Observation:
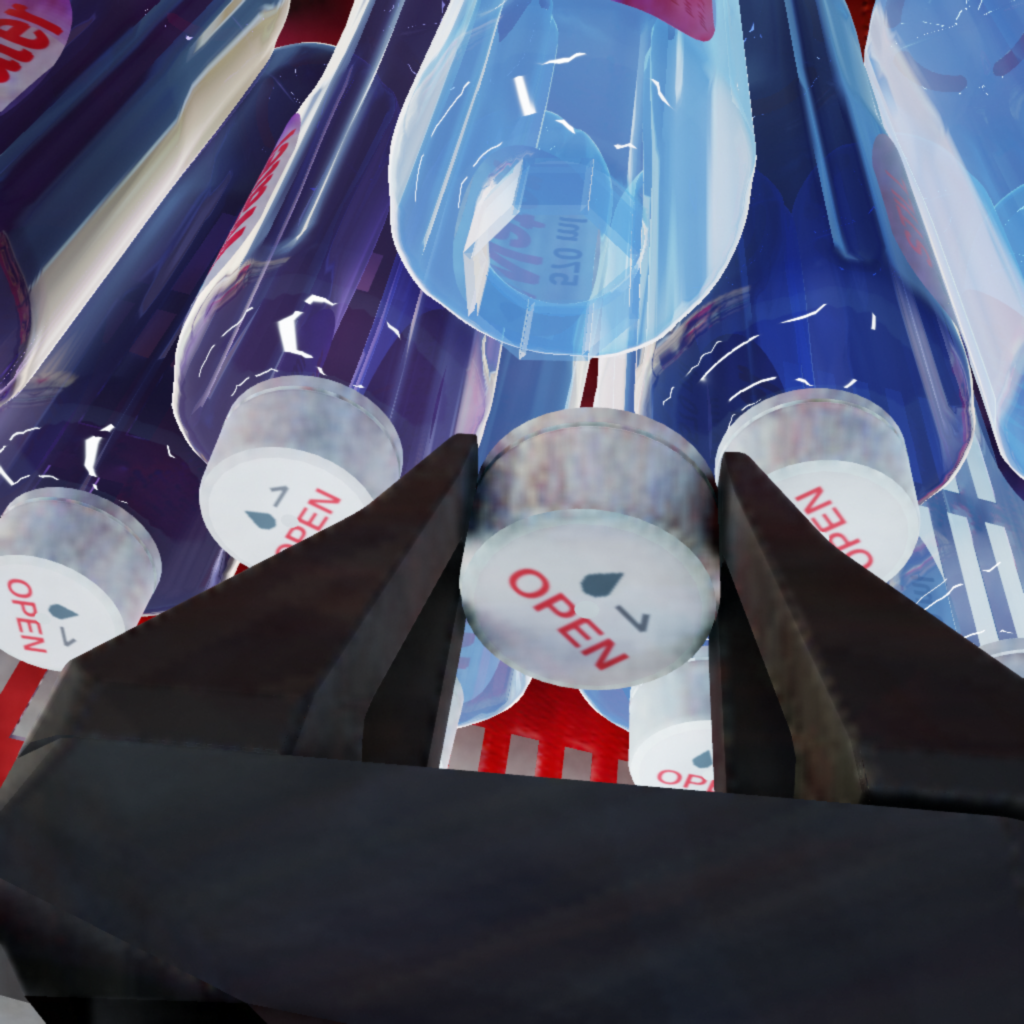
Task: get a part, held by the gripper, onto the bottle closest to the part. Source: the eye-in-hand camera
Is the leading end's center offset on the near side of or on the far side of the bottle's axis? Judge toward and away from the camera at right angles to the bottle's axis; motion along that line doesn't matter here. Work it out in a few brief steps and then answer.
Leading end at (595, 504), bottle at (551, 286)
Gap along the axis ≈ 29.4 mm
Pushed straight on, it lands at (605, 380)
Its miss has a component of 87.2 px to the far side
Scale that way ≈ 5.87 px/mm
Offset = 87.2 / 5.87 = 14.9 mm
=> Far side
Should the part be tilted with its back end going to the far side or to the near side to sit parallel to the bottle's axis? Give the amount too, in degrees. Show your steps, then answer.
If it were straight, the part would be seen about 39° from end-on
It's seen about 40° from end-on
Its back end leans 40 - 39 = 1° to the far side, so its leading end points to the near side
=> 1° to the near side
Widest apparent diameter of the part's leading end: 244 px
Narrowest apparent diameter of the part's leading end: 185 px
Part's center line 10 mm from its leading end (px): (591, 555)
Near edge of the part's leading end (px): (610, 405)
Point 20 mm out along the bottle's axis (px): (539, 363)
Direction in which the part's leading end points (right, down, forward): [0.11, -0.65, 0.75]
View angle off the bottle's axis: 30°
